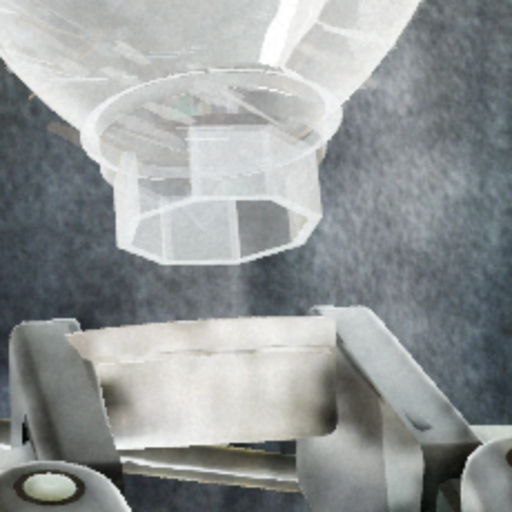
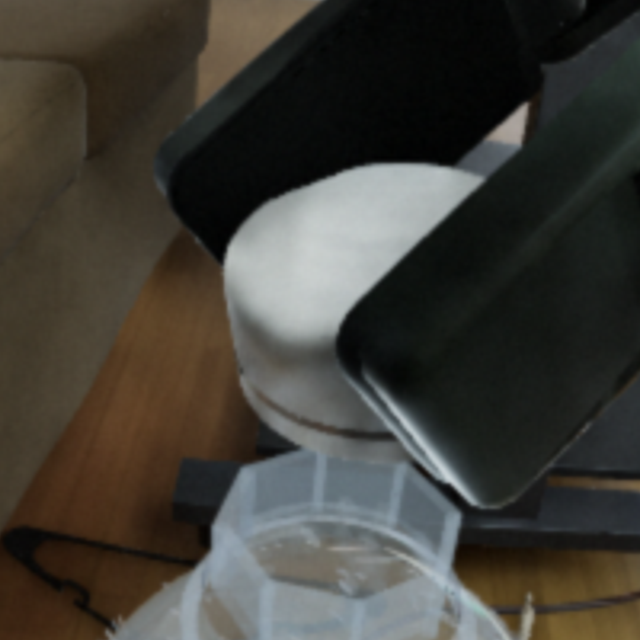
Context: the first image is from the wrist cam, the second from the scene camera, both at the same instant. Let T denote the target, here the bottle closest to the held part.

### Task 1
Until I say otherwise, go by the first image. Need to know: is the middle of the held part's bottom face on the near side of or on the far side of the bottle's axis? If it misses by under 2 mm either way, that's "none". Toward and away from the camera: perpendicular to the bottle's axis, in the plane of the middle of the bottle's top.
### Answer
near side

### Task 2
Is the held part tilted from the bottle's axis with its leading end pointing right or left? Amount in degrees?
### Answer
0 degrees

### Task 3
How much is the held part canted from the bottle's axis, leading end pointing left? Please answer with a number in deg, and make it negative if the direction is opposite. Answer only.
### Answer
0

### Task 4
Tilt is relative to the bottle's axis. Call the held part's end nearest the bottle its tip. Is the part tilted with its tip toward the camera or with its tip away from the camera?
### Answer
It's tilted 14° with its tip toward the camera.

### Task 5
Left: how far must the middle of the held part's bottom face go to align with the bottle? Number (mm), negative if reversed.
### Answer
-3.2

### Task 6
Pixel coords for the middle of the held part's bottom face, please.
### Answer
(195, 328)

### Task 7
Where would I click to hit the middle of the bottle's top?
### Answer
(217, 231)

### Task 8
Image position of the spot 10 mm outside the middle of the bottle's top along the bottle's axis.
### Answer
(224, 316)

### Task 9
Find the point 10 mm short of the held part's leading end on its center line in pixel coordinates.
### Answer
(202, 424)

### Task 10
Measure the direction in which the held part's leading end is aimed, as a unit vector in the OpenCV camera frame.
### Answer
[-0.06, -1.00, 0.08]

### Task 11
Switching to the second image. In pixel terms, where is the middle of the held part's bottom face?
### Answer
(395, 349)

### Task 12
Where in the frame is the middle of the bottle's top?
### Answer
(339, 520)

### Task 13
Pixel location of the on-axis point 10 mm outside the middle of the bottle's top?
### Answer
(349, 431)

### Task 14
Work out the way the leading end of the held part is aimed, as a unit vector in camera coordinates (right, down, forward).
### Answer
[0.06, 0.74, 0.67]

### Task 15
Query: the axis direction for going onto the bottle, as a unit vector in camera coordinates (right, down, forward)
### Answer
[-0.11, 0.84, 0.54]

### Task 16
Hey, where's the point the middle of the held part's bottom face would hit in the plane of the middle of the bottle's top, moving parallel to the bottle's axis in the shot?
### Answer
(378, 468)

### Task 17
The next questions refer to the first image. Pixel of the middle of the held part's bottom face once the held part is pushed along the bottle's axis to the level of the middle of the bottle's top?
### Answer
(186, 207)

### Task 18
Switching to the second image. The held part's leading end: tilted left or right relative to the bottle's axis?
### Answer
right

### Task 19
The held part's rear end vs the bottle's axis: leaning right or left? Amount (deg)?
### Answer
left, 9 degrees
